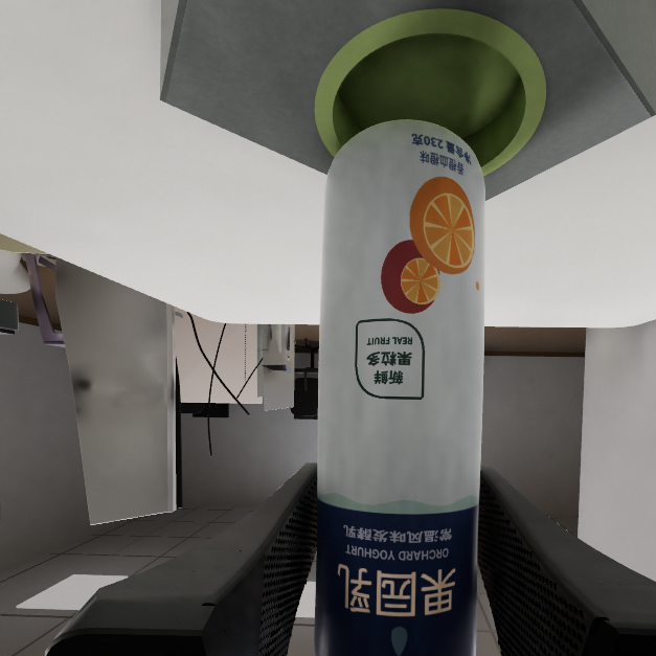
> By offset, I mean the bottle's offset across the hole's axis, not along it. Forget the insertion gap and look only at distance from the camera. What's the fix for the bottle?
Move it toward the camera.
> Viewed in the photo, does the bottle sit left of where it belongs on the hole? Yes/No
Yes
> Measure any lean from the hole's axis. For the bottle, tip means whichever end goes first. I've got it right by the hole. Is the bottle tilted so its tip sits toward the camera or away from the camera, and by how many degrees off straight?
Tip away from the camera, 4.5°
